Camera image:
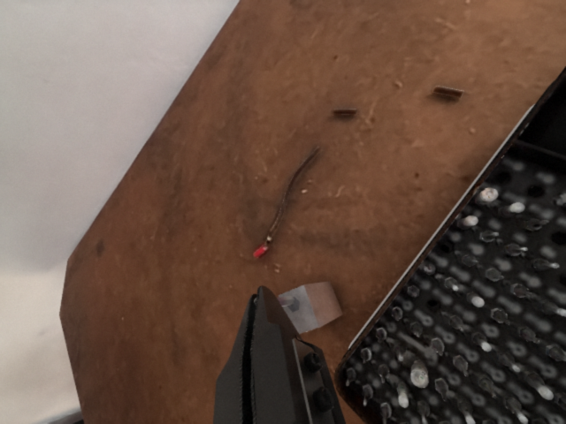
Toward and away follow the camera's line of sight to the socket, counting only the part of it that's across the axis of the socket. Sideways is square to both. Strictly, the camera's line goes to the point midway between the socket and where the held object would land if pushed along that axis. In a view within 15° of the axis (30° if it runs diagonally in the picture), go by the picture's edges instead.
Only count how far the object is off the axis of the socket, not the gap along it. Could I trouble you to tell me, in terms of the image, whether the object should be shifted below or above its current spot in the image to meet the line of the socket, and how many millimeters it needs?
Below, 2 mm
